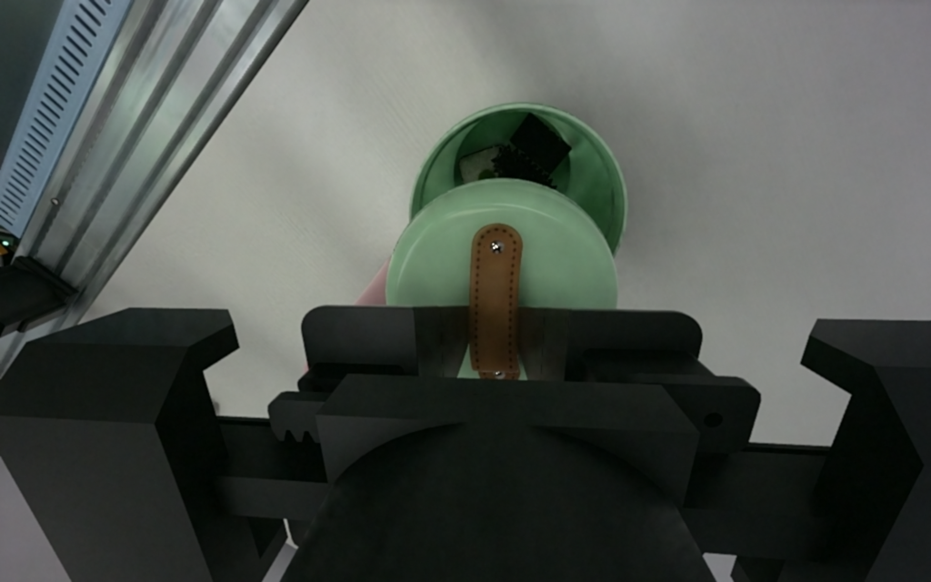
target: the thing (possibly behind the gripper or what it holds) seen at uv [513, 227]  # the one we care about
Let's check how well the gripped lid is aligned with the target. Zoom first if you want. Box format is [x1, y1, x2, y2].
[260, 0, 740, 480]
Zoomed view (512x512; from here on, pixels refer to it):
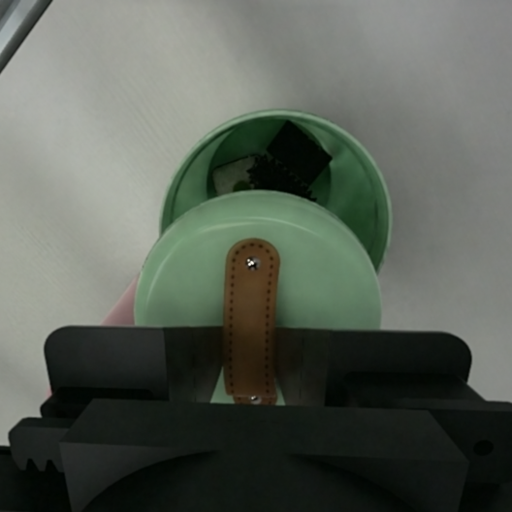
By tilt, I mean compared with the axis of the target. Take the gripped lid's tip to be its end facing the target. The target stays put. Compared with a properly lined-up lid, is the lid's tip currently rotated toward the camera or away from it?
The tip is rotated 3° away from the camera.
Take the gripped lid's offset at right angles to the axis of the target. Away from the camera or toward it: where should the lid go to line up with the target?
Toward it
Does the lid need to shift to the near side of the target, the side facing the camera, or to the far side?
near
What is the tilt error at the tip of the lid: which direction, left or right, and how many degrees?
Left, 2°
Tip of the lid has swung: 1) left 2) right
1
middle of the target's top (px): (270, 242)
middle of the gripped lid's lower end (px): (253, 312)
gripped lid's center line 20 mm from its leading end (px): (254, 332)
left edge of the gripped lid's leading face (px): (140, 312)
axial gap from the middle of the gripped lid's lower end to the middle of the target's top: 7.0 mm
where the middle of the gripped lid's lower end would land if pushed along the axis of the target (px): (254, 305)
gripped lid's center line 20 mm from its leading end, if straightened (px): (252, 334)
